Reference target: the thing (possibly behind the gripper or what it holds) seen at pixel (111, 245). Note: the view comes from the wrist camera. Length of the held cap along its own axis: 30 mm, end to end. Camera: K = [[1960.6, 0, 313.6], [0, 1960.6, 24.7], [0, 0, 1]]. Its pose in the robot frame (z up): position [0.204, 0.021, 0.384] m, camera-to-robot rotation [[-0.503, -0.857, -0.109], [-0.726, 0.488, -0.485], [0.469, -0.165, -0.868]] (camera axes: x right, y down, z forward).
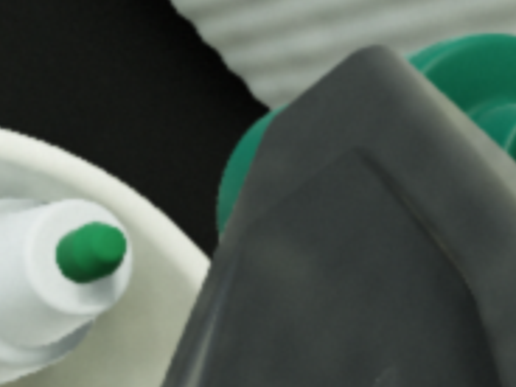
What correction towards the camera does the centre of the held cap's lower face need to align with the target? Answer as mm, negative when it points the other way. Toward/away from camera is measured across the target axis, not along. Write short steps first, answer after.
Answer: Leading end at [323, 218], target at [111, 245]
Gap along the axis ≈ 43.4 mm
Pushed straight on, it lands at [95, 256]
Its miss has a component of 17.9 px closer to the camera
Scale that way ≈ 10.34 px/mm
Offset = 17.9 / 10.34 = 1.7 mm
So: -1.7
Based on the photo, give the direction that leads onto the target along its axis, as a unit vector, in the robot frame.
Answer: [0.00, 0.00, -1.00]
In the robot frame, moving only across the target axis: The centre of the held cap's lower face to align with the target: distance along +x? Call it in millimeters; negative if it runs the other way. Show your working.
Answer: Move down in the image ≈ -0.7 mm, along [-0.92, 0.40, 0.00]
Move farther from the camera ≈ 1.7 mm, along [-0.40, -0.92, 0.00]
x: -0.7 × -0.92 + 1.7 × -0.4 = 0.0 mm
So: 0.0
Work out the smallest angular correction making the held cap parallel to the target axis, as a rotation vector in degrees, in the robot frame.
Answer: [0, -1, 0]
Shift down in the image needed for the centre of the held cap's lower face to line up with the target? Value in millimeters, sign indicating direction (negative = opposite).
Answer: -0.7
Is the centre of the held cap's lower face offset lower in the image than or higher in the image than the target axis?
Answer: Lower
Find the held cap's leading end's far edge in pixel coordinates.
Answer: [425, 200]
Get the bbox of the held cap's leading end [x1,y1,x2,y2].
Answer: [214, 98, 426, 339]
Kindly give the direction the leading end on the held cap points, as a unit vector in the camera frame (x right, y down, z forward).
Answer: [-0.46, 0.18, 0.87]
